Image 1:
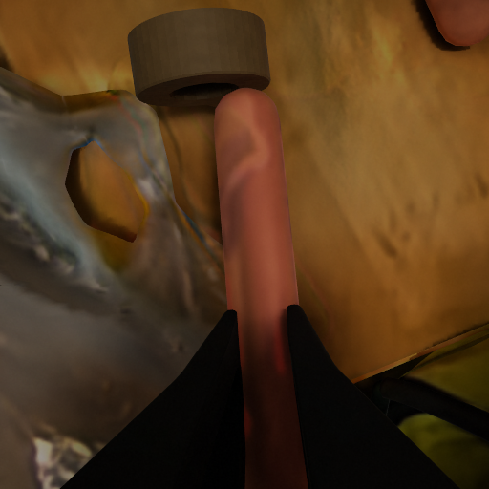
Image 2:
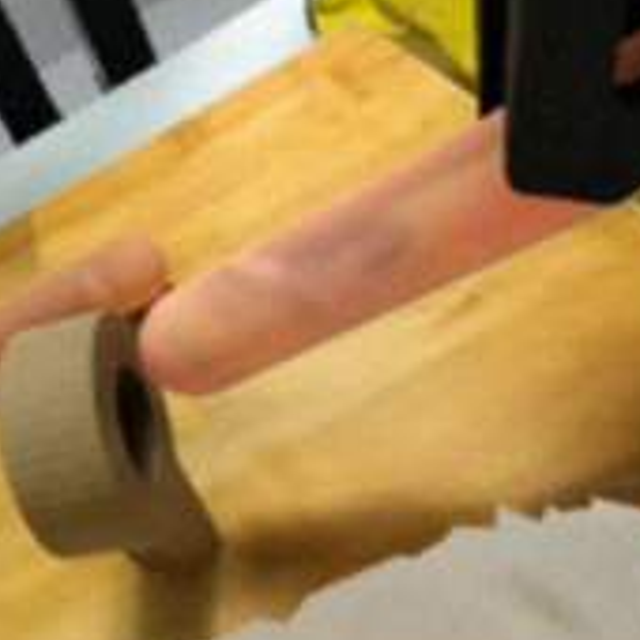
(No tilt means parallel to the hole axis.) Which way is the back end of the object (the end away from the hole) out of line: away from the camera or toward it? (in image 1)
Toward it

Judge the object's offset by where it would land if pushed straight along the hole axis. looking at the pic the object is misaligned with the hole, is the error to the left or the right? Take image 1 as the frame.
to the right

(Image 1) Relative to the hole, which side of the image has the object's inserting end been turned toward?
Right

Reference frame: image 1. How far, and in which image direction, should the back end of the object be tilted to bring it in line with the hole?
2° to the right

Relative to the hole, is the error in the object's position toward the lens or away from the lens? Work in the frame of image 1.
Toward the lens
